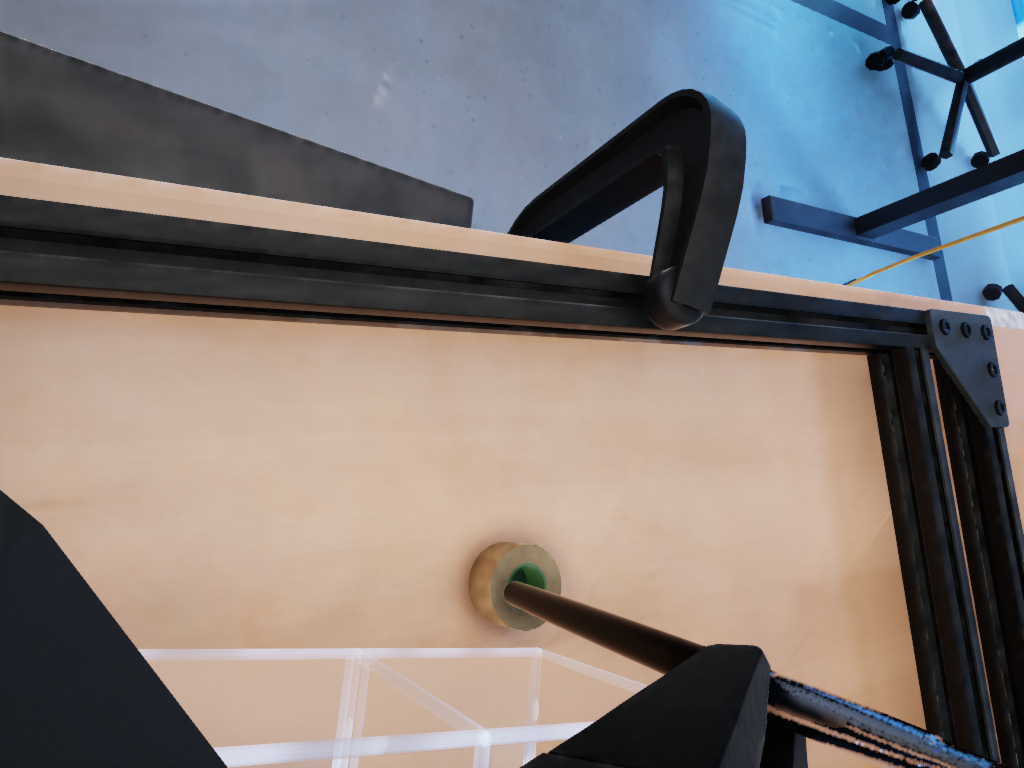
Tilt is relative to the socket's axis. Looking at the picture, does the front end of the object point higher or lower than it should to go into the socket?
higher

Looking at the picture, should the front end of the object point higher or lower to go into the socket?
lower

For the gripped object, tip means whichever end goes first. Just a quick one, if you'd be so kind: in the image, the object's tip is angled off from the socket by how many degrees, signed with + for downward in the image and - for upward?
-5°

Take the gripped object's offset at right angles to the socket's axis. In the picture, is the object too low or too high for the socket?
It's too low in the picture.

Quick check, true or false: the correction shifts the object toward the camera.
False

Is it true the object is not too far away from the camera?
Yes
